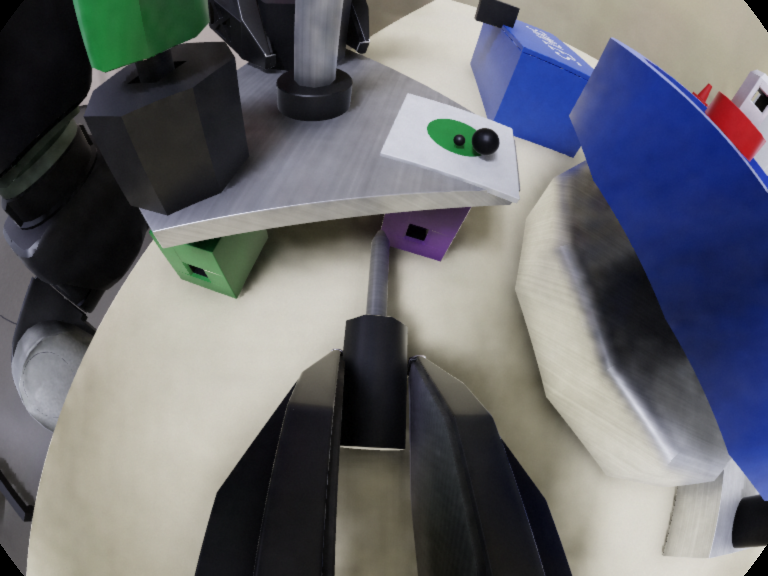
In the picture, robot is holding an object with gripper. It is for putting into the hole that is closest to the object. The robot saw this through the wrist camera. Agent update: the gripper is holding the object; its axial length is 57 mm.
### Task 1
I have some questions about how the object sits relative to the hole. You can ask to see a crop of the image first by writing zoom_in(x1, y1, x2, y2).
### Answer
zoom_in(270, 140, 430, 300)
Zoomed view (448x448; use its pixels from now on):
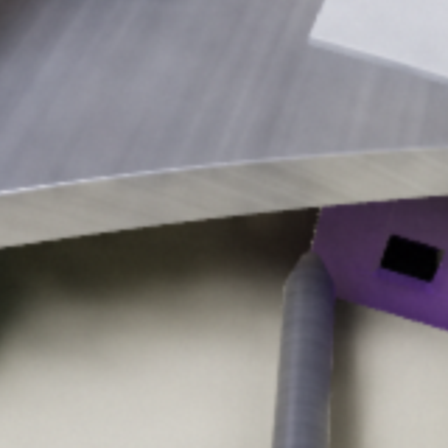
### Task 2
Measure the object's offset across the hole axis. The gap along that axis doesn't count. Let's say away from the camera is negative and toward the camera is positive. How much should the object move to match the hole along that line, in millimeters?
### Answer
-4 mm
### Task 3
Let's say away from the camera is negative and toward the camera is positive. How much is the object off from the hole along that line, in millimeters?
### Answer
+4 mm
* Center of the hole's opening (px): (410, 262)
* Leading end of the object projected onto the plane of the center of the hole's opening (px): (326, 211)
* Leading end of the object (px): (311, 256)
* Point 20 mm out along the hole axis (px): (372, 416)
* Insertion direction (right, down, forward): [0.24, -0.84, 0.49]
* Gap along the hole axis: 6 mm
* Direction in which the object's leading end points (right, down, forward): [0.04, -0.86, 0.51]
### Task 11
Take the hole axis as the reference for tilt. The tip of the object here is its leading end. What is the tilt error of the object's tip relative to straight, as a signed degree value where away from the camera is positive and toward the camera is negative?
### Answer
+2°
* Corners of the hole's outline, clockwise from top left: (389, 236), (445, 252), (431, 287), (378, 272)
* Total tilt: 12°
